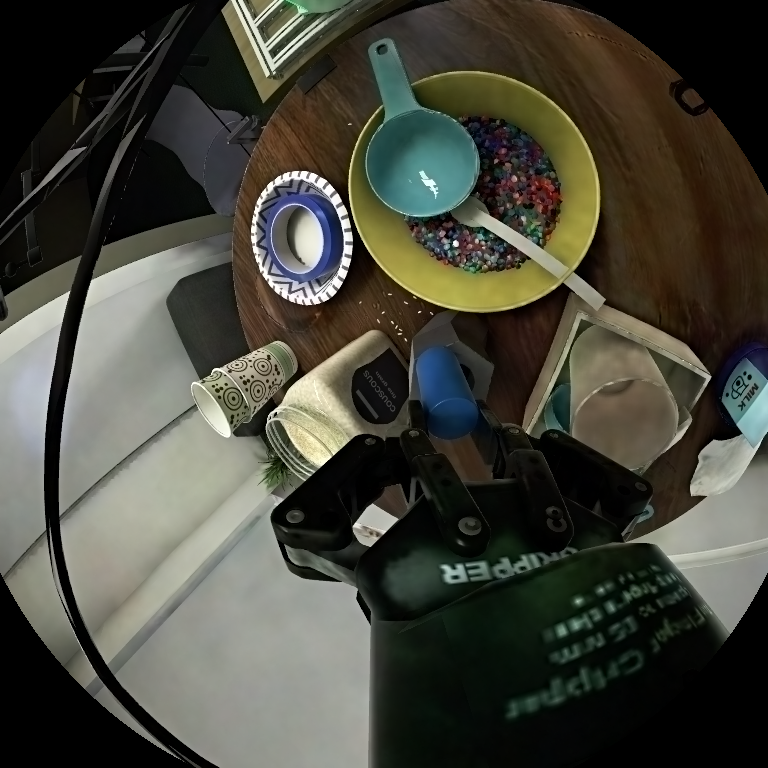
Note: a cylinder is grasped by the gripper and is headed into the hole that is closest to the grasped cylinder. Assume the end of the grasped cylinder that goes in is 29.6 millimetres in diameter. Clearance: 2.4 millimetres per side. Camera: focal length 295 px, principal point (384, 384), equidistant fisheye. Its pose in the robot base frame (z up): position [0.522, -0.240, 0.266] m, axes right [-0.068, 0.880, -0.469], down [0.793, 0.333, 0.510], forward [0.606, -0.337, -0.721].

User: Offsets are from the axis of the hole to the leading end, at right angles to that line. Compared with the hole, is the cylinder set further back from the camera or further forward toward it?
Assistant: Further forward
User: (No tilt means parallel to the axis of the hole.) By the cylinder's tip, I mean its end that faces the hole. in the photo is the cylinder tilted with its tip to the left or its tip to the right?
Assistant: left
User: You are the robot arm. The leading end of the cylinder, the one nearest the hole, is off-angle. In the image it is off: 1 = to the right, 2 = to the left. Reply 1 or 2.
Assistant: 2
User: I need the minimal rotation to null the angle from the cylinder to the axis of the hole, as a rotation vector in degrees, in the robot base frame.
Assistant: [4, -2, 2]
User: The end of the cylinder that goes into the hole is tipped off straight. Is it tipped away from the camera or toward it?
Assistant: toward
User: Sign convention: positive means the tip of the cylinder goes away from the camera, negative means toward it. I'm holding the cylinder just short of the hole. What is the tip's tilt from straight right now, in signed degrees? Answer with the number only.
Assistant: -4
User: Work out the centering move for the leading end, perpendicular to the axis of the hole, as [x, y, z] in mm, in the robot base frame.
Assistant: [14.3, 13.2, -3.9]
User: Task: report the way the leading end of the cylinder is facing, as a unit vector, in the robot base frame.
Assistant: [0.08, -0.46, -0.88]
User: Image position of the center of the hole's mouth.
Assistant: (451, 383)
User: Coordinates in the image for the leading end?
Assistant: (436, 365)
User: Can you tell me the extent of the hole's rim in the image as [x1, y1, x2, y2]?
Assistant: [428, 362, 474, 403]
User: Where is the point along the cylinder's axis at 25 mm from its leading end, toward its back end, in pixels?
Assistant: (443, 385)
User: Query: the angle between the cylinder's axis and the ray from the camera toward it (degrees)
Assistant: 31
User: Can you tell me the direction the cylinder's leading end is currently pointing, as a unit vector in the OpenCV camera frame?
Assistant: [0.00, -0.54, 0.84]
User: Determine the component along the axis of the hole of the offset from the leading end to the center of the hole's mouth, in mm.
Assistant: 2
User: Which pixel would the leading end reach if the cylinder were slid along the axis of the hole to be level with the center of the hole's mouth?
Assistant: (436, 364)
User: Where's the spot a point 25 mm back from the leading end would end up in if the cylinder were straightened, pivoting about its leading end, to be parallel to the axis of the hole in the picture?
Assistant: (440, 383)
